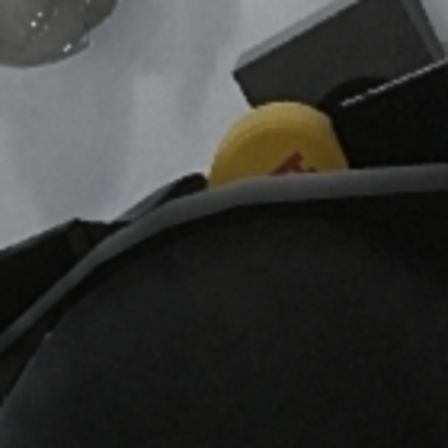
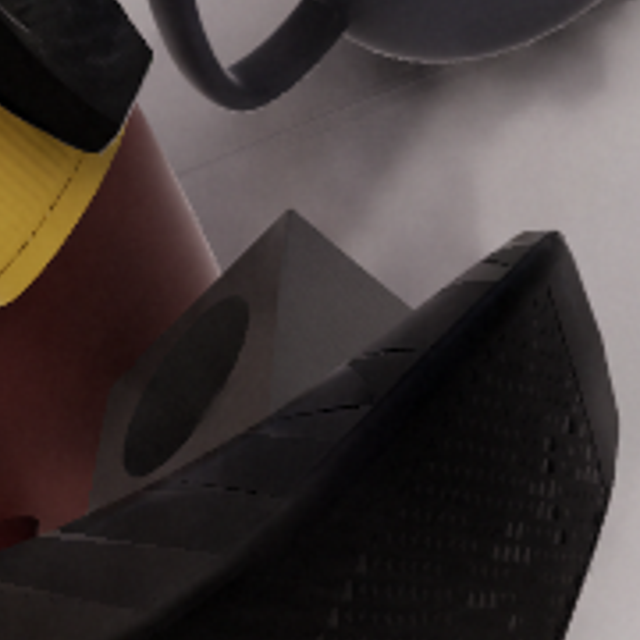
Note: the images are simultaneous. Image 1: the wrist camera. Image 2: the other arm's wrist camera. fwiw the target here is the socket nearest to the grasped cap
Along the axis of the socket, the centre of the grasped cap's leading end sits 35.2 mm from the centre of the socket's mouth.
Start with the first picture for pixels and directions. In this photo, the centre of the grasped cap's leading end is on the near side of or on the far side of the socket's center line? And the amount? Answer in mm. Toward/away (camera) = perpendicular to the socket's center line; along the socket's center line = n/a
Near side, 5.2 mm
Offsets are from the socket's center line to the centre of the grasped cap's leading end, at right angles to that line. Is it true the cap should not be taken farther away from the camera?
No
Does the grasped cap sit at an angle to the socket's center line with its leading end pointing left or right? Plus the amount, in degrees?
Left, 0.5°
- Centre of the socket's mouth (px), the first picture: [368, 136]
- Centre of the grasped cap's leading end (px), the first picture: [284, 172]
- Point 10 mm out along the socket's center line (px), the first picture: [372, 147]
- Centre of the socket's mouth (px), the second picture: [184, 384]
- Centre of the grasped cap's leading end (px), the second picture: [57, 206]
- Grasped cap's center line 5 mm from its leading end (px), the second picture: [28, 182]
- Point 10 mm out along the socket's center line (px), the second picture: [132, 345]
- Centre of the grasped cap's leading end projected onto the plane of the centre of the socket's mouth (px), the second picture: [251, 364]
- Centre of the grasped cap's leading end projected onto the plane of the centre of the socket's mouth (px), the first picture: [286, 129]
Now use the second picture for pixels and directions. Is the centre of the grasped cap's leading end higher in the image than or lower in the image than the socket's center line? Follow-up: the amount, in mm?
Higher, 8.4 mm
